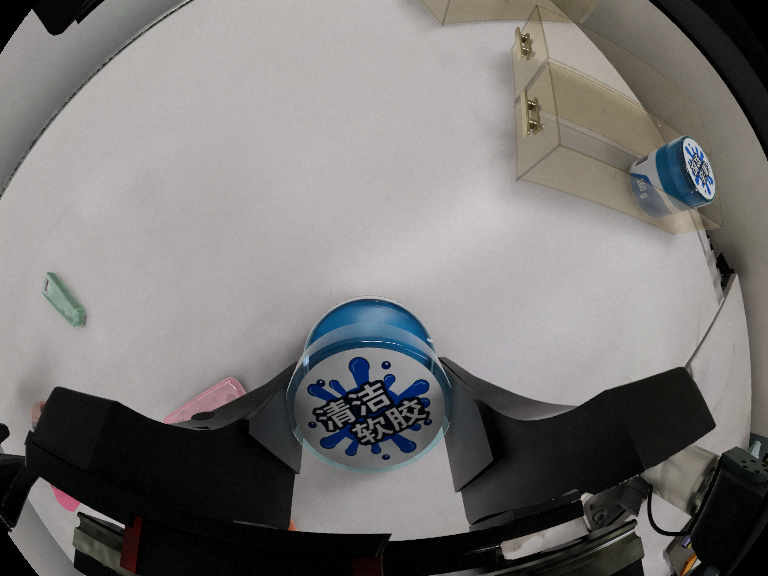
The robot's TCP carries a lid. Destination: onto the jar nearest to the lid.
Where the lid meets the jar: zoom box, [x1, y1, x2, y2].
[270, 230, 540, 500]
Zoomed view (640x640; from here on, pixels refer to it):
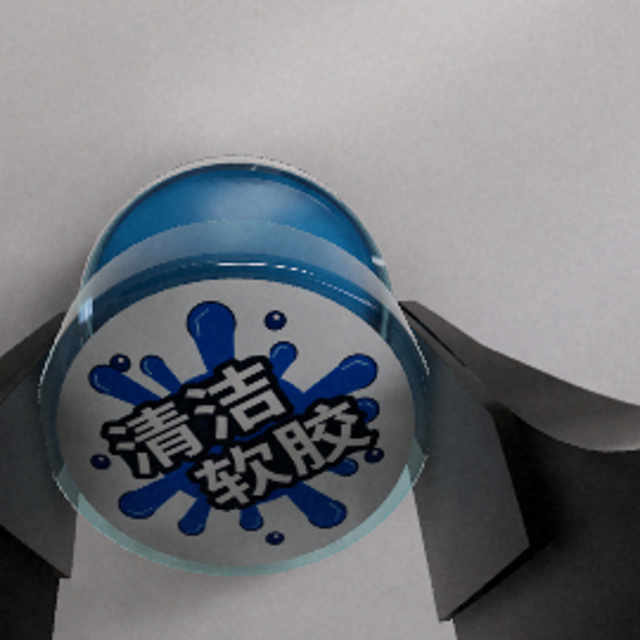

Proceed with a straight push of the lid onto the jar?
No. Swing the lid's tail end 14.5° up in the image, pivoting on its leading end. Move the lid 10 mm up in the image. Then push it straight on.

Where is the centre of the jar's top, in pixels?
[236, 322]

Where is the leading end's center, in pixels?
[235, 391]

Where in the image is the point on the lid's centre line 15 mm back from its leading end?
[236, 439]

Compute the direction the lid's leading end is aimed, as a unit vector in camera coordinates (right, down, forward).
[-0.05, -0.21, 0.98]

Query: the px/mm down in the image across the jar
5.0

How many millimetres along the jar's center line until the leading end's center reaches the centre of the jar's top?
Unclear when looking along the axis: about 8 to 23 mm. A side view would settle it.

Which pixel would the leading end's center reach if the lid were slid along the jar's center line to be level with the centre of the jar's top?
[235, 370]
